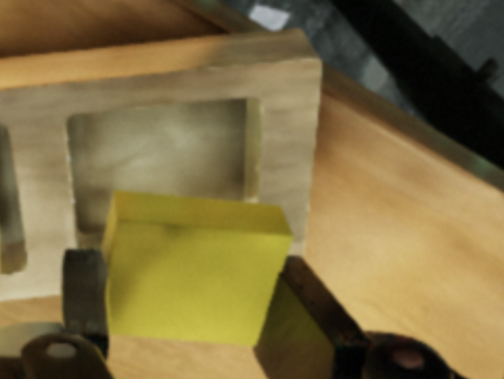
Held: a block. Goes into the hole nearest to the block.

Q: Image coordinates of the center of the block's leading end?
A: (182, 253)
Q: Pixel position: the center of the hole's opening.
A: (164, 185)
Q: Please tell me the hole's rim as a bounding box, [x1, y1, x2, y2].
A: [63, 94, 261, 266]
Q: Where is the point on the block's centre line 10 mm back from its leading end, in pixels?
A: (190, 285)
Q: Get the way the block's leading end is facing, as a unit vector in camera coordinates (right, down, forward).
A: [-0.02, -0.53, 0.85]
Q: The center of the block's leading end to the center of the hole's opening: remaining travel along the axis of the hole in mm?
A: 20.6 mm
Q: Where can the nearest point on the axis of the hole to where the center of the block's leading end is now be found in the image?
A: (180, 244)
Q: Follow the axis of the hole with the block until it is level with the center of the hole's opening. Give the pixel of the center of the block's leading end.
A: (167, 194)
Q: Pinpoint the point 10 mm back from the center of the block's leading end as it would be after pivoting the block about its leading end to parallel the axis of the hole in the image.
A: (191, 286)
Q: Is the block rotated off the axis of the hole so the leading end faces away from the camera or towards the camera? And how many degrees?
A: away, 2.4 degrees
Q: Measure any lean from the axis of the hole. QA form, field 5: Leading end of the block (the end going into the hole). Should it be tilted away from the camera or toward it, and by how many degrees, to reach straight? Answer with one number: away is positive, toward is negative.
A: -2.4°
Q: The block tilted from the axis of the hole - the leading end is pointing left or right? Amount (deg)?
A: right, 1.1 degrees
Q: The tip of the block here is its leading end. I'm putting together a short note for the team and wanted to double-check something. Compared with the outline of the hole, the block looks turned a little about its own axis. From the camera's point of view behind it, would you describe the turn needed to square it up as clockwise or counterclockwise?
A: Counterclockwise
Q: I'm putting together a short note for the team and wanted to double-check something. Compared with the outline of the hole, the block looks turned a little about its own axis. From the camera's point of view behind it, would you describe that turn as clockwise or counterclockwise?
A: Clockwise
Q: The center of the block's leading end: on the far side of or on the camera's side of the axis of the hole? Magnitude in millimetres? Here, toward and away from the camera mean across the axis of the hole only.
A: far side, 2.4 mm
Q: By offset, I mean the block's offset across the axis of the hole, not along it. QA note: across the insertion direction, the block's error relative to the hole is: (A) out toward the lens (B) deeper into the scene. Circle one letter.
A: B
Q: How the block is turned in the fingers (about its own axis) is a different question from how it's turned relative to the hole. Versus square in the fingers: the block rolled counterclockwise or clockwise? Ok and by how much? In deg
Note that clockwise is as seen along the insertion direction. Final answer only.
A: clockwise, 3.8 degrees
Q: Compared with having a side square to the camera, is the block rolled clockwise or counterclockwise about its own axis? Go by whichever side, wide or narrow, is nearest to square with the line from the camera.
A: clockwise
